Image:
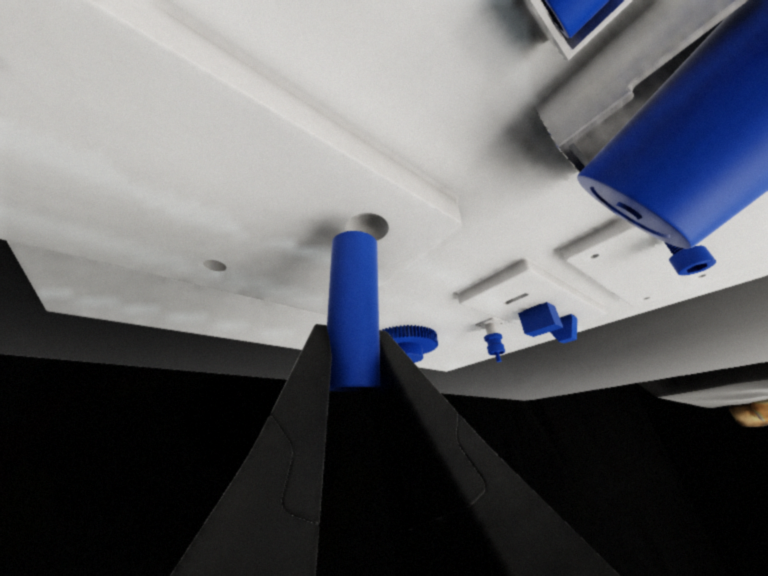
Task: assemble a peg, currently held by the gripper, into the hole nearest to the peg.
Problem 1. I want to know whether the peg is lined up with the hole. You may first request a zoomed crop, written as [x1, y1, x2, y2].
[160, 160, 490, 490]
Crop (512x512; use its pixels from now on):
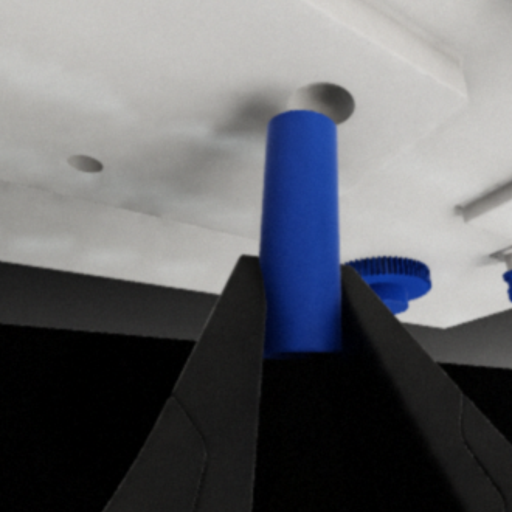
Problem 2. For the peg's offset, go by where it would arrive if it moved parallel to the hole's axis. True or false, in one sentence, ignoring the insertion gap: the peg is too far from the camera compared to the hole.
False, it is not too far from the camera.
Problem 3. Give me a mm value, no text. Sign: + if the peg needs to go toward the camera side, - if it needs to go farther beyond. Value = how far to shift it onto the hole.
-5.9
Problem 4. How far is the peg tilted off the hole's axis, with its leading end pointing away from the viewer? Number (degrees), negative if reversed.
-5
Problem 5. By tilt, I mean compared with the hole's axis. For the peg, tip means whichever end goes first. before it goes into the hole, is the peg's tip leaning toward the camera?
yes
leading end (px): (302, 129)
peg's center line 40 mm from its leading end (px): (299, 305)
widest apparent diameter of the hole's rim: 66 px
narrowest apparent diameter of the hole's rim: 45 px
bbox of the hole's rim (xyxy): [288, 83, 354, 127]
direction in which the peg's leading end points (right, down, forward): [-0.03, -0.91, 0.42]
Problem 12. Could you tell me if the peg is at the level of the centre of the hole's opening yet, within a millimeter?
no
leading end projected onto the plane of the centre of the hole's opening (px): (302, 90)
